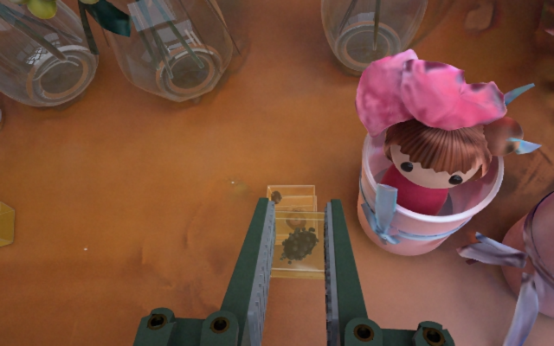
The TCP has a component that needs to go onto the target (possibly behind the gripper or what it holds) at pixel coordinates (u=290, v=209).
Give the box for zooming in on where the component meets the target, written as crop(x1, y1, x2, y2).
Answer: crop(150, 106, 390, 346)
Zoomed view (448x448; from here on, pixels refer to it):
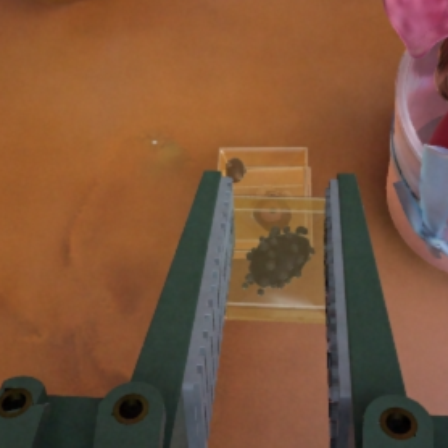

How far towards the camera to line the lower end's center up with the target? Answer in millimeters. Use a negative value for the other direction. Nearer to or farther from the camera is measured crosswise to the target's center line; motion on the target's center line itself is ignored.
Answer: -27.5

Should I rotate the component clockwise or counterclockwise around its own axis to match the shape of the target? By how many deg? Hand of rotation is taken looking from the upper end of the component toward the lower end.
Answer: 0 deg

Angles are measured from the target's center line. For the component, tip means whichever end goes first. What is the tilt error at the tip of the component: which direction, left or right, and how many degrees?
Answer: Left, 3°

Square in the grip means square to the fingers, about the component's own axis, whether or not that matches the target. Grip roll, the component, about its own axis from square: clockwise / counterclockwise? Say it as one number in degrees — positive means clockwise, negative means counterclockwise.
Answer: 0

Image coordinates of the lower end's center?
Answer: [279, 264]

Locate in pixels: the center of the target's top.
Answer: [261, 193]

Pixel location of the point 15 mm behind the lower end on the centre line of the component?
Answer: [277, 250]

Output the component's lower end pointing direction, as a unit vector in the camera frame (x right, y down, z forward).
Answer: [0.08, 0.42, 0.90]

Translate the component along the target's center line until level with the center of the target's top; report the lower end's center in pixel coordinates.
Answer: [283, 276]

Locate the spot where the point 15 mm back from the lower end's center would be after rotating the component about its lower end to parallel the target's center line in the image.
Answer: [274, 251]

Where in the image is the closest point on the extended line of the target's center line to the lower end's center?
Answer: [255, 175]
